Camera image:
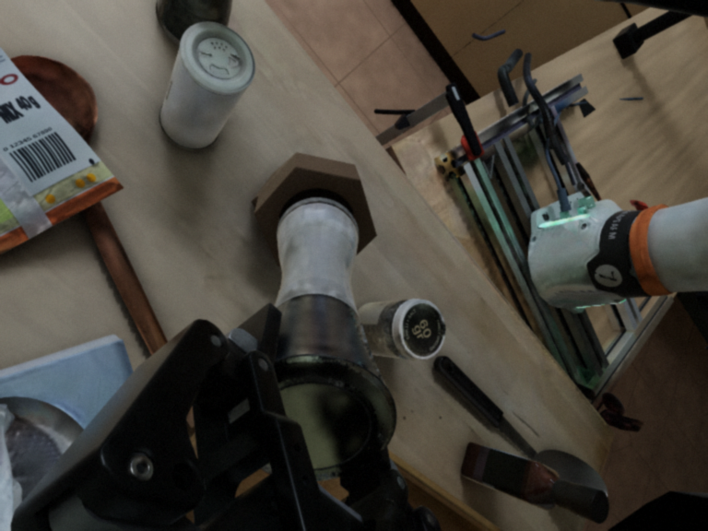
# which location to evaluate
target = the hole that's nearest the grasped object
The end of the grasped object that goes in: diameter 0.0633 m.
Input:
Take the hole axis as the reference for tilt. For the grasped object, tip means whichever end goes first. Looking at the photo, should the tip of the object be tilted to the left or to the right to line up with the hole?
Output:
To the left.

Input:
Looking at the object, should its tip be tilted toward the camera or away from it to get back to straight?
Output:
toward

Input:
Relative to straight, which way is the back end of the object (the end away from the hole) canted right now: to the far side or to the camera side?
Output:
Camera side

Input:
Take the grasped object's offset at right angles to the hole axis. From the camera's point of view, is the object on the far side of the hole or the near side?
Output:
The near side
